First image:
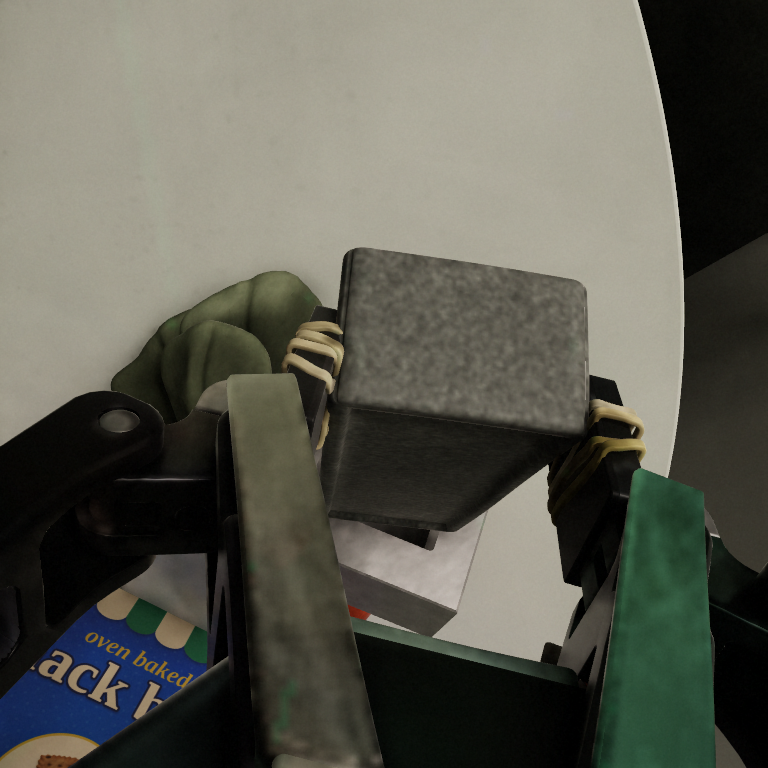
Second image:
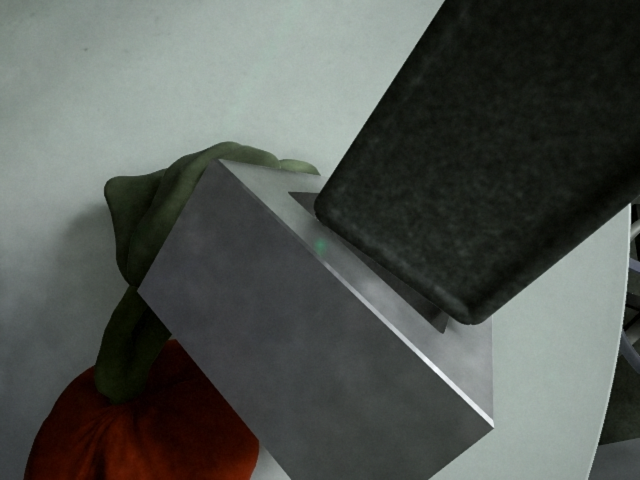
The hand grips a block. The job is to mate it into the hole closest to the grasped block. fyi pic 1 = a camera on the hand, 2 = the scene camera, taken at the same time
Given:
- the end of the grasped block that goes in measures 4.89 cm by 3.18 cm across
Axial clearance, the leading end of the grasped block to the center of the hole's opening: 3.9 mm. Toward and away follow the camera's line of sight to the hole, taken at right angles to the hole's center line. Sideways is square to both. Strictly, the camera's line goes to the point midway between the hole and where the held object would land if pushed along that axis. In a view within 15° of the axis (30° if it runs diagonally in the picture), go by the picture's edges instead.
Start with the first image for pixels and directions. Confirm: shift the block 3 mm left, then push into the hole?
No. Swing the block's back end 10° away from the camera, pivoting on its leading end. Twist it 15° clockwise, as seen from its back end. Then make that move, and guide it straight in.
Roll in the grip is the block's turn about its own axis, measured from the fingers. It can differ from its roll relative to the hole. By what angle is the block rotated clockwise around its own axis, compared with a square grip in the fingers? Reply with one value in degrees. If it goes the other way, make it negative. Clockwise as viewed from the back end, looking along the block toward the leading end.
-7
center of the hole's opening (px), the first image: (379, 480)
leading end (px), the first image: (389, 479)
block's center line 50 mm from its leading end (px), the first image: (409, 441)
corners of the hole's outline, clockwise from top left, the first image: (330, 413), (461, 465), (432, 552), (292, 495)
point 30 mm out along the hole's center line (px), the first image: (392, 444)
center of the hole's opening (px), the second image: (377, 249)
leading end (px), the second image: (395, 246)
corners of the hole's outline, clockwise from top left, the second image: (284, 190), (335, 193), (456, 298), (442, 335)
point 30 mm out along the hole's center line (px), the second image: (451, 161)
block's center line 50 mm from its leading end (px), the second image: (542, 76)
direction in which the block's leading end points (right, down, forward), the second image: [-0.50, 0.71, 0.50]
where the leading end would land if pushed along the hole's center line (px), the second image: (386, 257)
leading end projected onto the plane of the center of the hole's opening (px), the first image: (388, 484)
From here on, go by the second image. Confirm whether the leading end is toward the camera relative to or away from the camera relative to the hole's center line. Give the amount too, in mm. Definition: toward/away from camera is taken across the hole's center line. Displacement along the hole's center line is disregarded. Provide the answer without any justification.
toward, 1 mm
